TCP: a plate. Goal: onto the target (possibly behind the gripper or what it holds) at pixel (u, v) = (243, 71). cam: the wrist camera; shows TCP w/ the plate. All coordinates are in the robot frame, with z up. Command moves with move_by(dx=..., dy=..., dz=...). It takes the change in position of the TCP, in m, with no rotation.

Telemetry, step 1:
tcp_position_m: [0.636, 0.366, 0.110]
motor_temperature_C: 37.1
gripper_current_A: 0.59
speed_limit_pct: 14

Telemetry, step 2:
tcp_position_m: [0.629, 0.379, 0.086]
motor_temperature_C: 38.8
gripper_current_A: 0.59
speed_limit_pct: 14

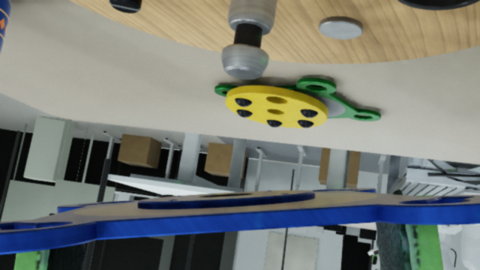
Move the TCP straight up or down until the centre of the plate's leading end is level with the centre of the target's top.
move_by(dx=0.000, dy=0.000, dz=-0.031)
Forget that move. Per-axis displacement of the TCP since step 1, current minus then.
[-0.007, 0.013, -0.024]
